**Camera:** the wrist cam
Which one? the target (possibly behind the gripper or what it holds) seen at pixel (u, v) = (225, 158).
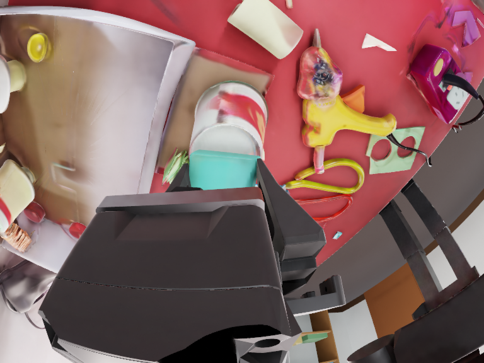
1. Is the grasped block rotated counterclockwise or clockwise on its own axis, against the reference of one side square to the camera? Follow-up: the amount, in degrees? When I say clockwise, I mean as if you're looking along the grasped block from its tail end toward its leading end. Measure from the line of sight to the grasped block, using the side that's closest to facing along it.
5° clockwise
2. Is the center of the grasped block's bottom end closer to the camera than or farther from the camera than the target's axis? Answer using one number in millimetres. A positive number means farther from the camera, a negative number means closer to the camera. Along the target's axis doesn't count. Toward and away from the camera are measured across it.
14.4
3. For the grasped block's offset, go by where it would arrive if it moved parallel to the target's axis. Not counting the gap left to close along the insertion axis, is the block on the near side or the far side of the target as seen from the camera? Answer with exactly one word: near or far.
far
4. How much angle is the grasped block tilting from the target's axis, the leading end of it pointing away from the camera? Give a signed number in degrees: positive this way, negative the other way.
7
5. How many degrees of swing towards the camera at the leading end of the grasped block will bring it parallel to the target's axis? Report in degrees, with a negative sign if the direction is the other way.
7
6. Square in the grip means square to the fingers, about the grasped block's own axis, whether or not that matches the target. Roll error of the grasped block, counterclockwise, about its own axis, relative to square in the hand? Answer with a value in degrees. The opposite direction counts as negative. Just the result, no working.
-11
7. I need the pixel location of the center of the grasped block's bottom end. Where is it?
[225, 176]
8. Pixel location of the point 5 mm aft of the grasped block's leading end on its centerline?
[225, 180]
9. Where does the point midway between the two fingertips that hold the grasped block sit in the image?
[222, 166]
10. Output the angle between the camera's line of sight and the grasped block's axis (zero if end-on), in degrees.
31
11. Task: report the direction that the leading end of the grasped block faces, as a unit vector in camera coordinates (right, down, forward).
[-0.05, -0.53, 0.85]
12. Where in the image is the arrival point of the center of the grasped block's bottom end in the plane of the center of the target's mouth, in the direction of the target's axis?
[225, 174]
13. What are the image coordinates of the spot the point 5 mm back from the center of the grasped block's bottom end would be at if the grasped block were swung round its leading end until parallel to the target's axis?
[225, 181]
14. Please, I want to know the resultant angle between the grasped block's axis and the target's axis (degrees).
7
